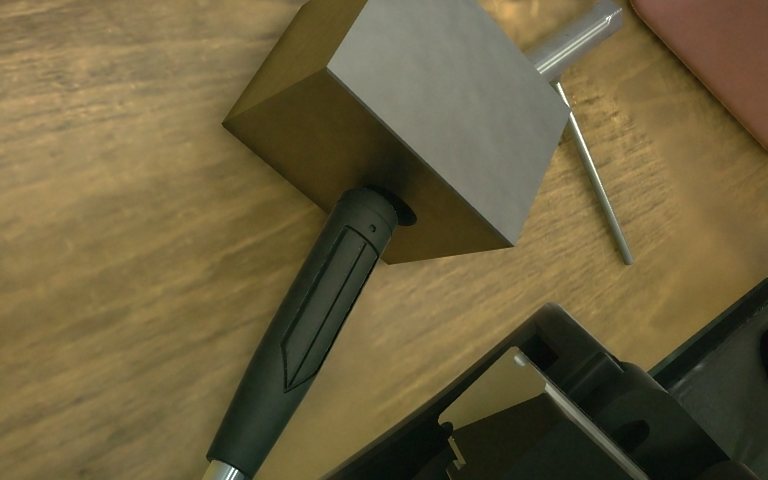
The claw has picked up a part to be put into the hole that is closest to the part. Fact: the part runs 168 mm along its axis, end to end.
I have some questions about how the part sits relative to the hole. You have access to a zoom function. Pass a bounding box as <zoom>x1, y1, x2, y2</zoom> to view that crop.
<zoom>210, 130, 490, 410</zoom>
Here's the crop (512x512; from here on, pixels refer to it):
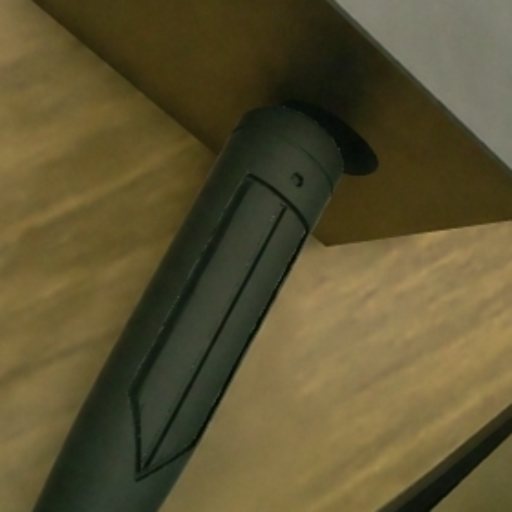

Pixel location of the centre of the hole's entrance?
[325, 138]

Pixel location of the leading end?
[297, 136]

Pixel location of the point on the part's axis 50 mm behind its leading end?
[150, 402]

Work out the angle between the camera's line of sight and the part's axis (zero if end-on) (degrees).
57 degrees

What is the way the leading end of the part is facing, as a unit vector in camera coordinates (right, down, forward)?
[0.40, -0.76, 0.52]

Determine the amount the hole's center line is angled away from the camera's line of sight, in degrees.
62 degrees

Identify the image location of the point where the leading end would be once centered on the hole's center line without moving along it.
[320, 149]

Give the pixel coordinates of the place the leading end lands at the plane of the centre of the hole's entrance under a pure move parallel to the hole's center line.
[302, 126]

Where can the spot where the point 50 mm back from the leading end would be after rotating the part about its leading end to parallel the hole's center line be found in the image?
[149, 414]

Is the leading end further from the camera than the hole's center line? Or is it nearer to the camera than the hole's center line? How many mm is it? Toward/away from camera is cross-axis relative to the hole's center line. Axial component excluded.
Nearer, 0.2 mm

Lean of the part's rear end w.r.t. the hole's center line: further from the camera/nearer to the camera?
Nearer

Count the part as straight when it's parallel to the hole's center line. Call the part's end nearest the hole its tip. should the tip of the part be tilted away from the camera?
no
